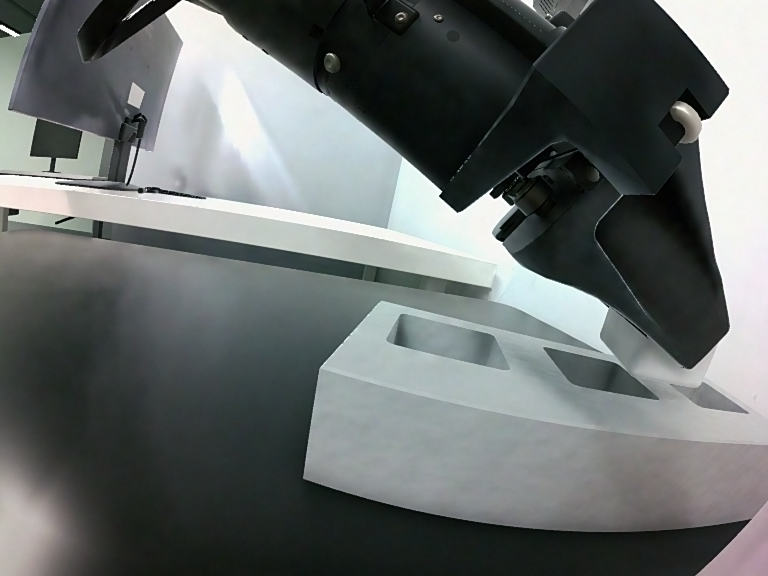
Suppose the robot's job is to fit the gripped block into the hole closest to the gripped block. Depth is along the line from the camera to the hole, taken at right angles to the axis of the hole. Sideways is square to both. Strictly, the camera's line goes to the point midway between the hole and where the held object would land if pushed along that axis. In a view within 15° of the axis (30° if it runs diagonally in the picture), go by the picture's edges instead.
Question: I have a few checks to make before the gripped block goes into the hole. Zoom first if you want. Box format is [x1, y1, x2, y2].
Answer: [478, 210, 768, 500]
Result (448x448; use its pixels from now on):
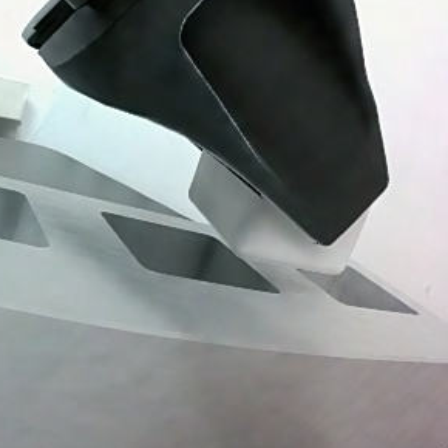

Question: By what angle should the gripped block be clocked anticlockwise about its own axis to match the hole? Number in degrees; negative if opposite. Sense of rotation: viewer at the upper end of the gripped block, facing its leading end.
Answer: 2

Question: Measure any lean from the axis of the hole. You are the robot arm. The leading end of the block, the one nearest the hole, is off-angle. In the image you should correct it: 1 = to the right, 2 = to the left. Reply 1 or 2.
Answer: 1

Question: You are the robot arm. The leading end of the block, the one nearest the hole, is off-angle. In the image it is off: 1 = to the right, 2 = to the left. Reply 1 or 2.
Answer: 2

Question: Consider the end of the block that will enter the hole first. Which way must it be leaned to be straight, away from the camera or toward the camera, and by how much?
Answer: Toward the camera, 6°

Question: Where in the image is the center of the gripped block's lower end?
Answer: (260, 238)

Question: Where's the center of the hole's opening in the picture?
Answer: (186, 250)

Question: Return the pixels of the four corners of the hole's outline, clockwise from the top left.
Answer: (96, 209), (214, 236), (285, 295), (144, 270)

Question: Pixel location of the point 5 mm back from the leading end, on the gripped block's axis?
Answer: (268, 218)

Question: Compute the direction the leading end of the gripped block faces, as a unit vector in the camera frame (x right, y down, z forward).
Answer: [-0.17, 0.94, 0.28]

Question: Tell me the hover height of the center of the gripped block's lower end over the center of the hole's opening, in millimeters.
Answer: 8 mm

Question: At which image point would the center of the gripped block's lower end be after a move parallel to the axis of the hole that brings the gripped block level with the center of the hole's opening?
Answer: (248, 268)

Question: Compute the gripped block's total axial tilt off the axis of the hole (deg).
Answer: 6°
